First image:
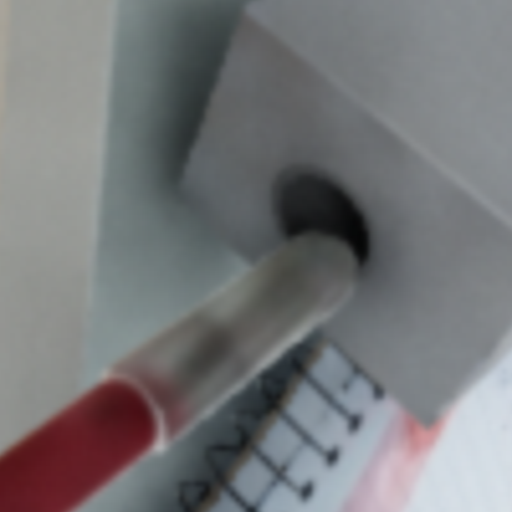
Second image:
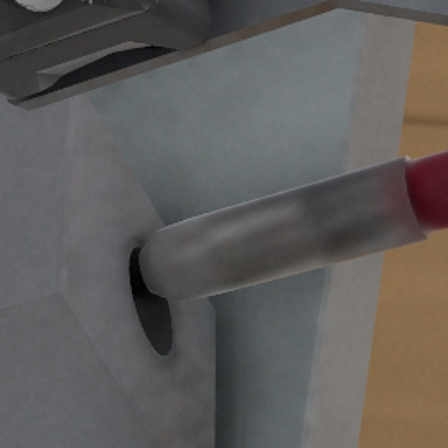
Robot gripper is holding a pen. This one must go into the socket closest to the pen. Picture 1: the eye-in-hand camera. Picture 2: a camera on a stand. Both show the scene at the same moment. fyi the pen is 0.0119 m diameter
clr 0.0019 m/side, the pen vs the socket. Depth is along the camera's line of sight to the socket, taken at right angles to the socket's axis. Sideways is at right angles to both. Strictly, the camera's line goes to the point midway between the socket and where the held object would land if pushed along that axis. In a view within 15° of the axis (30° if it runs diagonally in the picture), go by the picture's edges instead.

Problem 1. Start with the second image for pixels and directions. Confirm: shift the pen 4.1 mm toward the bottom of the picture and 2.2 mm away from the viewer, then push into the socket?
Yes. It's already straight, so go ahead.
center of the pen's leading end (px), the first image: x=340, y=252
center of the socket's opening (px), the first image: x=322, y=223
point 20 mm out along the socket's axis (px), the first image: x=228, y=293
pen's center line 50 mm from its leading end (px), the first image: x=78, y=452
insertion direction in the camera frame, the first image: [0.73, -0.43, 0.53]
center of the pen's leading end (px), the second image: x=143, y=272
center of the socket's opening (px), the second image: x=151, y=301
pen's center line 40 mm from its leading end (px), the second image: x=413, y=198
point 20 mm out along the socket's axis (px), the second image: x=283, y=264
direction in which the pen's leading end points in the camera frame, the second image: [-0.94, 0.26, 0.23]
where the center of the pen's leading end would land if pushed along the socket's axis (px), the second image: x=138, y=274
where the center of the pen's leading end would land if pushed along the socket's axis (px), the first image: x=343, y=250

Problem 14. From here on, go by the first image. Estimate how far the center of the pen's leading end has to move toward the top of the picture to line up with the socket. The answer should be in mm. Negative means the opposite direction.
4.7

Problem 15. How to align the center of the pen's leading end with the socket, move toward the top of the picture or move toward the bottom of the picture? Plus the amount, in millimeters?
up, 4.7 mm

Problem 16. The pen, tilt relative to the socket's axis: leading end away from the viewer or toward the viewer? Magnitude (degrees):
toward, 0.2°

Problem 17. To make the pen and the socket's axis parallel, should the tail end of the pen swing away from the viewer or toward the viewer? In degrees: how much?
toward, 0.2°
